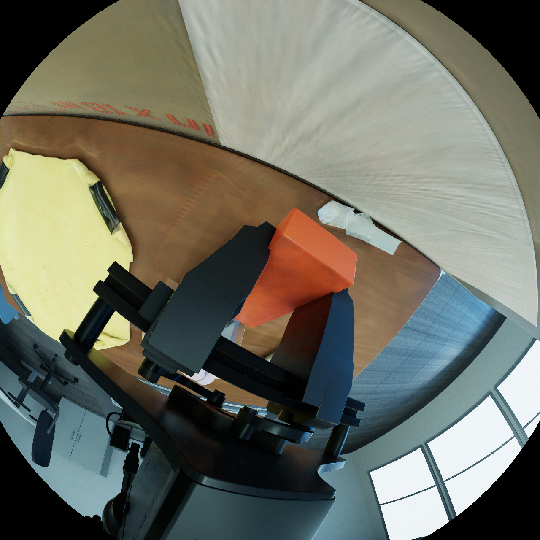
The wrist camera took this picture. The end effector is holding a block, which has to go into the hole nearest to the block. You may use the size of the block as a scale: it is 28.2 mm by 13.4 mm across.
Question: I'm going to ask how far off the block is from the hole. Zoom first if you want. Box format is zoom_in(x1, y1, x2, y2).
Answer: zoom_in(160, 150, 380, 370)
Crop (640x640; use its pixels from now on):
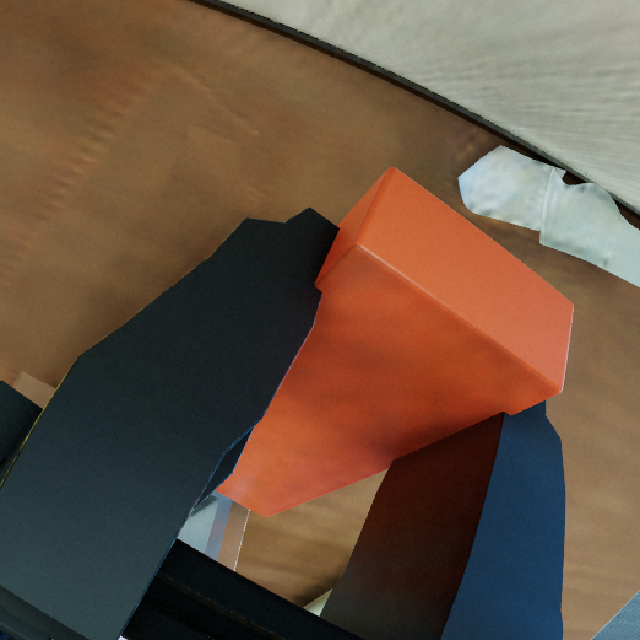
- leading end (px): [223, 463]
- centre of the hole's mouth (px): [154, 501]
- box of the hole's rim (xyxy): [83, 446, 219, 555]
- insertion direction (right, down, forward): [-0.54, 0.46, 0.70]
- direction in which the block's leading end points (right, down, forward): [-0.44, 0.38, 0.81]
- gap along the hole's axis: 11.8 mm
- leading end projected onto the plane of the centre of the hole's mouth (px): [203, 478]
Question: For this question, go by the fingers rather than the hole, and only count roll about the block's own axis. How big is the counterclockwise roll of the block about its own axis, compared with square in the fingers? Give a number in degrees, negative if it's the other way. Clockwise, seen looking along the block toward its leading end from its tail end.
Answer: 2.4
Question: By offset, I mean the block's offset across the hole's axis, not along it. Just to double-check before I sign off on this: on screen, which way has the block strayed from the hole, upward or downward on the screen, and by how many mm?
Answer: Upward, 8.4 mm
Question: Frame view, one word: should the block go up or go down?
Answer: down
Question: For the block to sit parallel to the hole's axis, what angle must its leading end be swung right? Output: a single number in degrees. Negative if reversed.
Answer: -5.9
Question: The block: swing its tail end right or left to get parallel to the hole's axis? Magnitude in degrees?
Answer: 5.9 degrees right
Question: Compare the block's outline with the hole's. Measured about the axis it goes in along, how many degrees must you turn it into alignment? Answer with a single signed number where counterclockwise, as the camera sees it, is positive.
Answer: +7.2 degrees
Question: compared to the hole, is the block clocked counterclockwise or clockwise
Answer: clockwise
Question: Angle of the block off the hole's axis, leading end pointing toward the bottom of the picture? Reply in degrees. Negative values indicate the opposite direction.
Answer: -7.5
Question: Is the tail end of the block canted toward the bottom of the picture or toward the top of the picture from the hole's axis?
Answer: down
